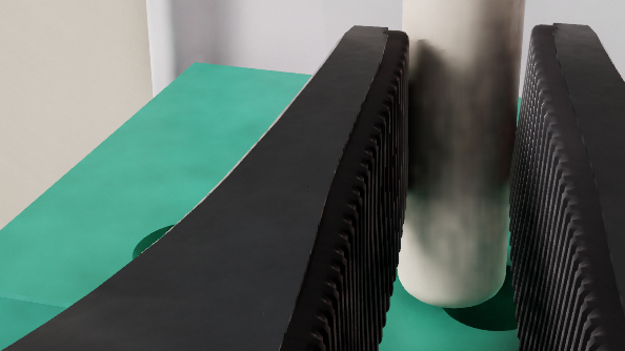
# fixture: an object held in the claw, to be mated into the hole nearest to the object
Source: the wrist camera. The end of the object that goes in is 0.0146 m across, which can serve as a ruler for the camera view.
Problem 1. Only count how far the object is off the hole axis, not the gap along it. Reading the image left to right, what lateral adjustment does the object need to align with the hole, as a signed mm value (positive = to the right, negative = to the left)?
+5.9 mm
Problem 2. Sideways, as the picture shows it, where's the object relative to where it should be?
Too far left
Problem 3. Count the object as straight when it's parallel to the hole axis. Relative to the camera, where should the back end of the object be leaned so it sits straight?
Toward the camera
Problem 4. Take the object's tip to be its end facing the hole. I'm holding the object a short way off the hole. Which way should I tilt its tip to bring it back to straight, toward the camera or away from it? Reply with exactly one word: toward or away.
away
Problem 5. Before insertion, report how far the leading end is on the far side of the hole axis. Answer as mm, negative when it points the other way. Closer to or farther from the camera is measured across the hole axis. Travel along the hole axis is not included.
0.3
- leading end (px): [450, 287]
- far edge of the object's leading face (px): [452, 262]
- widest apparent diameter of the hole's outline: 112 px
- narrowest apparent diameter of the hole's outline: 67 px
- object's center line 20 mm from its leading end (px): [457, 151]
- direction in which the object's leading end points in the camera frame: [-0.03, 0.92, 0.40]
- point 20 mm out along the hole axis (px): [501, 166]
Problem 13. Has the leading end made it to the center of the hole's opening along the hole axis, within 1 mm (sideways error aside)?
yes
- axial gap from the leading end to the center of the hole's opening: 0.8 mm
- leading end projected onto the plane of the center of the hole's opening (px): [450, 291]
